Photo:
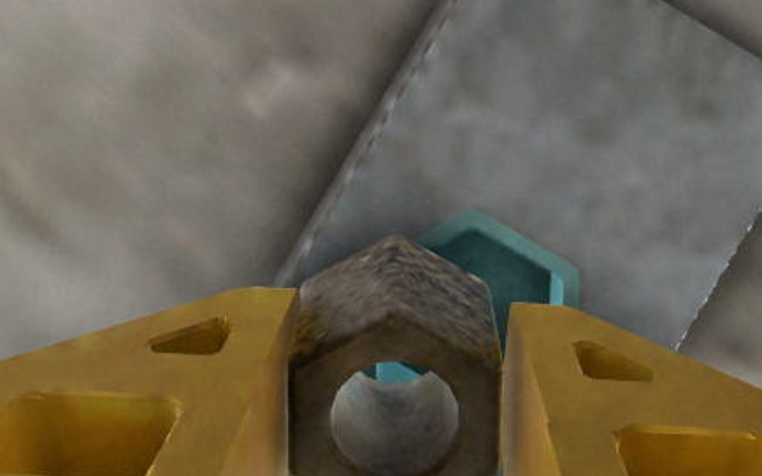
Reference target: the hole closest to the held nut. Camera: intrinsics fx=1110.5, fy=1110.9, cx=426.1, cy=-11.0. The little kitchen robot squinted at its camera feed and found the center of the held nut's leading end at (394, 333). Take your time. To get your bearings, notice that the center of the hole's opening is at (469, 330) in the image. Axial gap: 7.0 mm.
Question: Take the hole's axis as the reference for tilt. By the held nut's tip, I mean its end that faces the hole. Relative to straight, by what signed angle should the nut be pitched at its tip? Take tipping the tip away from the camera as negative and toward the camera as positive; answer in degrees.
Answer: -8.5°
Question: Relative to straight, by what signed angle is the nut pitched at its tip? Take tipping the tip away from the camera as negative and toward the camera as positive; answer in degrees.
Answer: +8.5°
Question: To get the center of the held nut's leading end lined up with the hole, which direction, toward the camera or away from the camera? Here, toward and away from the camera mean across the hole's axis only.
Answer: away
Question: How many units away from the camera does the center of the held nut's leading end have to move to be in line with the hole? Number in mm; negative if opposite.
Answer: 3.0
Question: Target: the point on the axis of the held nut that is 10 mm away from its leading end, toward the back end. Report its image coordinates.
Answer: (395, 394)
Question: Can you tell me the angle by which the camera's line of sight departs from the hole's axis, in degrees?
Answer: 20.4°
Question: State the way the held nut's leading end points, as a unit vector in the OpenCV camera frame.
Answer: [-0.03, -0.20, 0.98]
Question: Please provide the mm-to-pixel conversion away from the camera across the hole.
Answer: 9.9
